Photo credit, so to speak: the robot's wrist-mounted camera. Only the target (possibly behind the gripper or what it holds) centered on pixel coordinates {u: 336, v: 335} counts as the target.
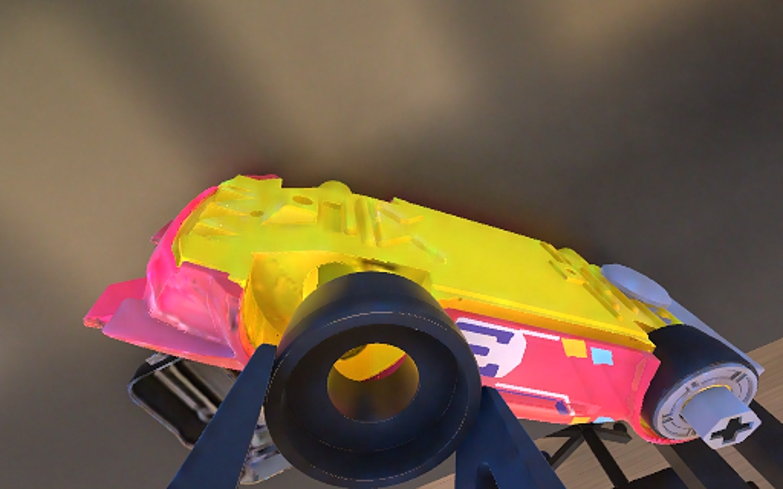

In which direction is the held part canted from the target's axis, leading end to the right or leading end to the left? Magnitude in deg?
0°

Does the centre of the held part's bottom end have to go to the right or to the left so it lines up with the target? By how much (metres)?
left, 0.009 m

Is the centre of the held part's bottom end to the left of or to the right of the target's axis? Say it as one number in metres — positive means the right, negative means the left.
0.009

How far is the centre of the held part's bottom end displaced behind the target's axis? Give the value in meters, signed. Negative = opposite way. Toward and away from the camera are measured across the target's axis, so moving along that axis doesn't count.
0.000

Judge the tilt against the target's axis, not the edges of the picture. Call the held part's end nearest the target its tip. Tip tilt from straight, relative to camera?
9° away from the camera.
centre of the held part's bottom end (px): (368, 346)
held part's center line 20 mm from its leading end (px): (375, 398)
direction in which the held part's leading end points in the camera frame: [-0.13, -0.32, 0.94]
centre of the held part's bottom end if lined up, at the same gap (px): (336, 350)
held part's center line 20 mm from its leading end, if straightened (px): (376, 408)
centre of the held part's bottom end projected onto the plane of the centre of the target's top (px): (366, 332)
